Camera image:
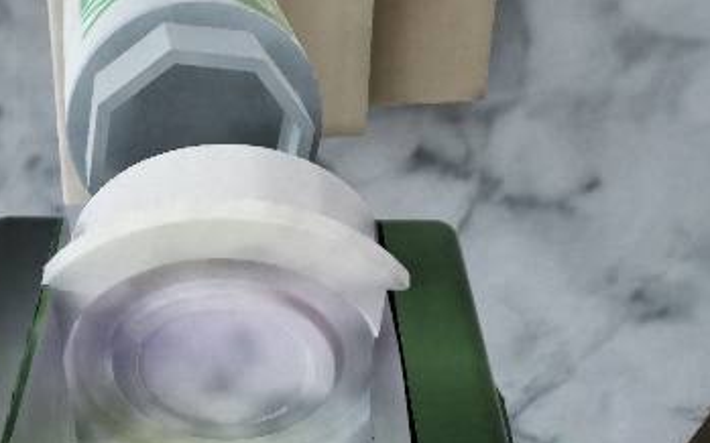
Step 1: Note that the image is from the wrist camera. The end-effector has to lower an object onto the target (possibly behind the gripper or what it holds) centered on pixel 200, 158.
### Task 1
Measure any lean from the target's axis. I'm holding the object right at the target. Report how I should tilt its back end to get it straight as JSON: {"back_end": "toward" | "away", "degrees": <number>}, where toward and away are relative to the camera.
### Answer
{"back_end": "toward", "degrees": 14}
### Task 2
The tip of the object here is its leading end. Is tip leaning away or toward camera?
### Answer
toward
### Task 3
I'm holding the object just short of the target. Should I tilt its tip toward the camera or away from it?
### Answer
Away from the camera.
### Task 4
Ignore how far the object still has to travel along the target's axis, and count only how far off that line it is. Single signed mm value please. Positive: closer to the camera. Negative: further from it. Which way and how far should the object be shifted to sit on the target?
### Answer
3.1
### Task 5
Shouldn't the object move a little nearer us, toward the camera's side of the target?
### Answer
Yes
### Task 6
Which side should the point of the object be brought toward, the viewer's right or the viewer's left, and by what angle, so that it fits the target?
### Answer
The viewer's left, 11°
